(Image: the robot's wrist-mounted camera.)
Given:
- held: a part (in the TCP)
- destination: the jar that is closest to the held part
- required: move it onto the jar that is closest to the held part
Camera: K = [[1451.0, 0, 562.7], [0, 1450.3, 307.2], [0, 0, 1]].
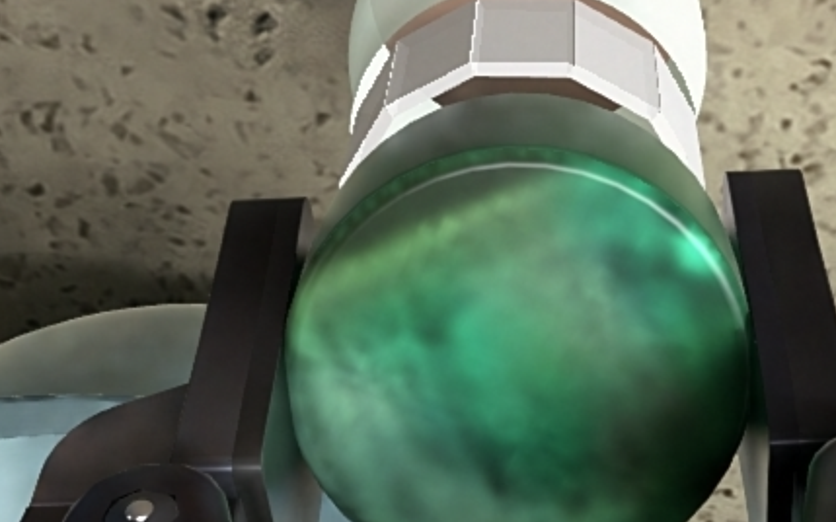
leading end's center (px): [522, 306]
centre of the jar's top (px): [523, 225]
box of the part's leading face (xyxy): [308, 92, 735, 497]
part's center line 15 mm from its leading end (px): [519, 371]
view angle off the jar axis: 32.7°
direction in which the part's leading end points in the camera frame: [-0.01, -0.38, 0.93]
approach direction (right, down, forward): [0.00, -0.59, 0.81]
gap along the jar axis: 0.007 m
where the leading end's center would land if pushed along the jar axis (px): [524, 264]
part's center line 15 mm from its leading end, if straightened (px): [518, 406]
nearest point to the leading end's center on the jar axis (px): [521, 265]
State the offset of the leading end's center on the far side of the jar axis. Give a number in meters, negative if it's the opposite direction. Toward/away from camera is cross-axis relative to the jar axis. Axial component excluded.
0.005
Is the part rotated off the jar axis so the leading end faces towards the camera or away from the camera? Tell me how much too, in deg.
away, 13.9°
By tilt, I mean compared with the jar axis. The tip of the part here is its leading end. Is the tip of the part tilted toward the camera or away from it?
away
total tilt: 13.9°
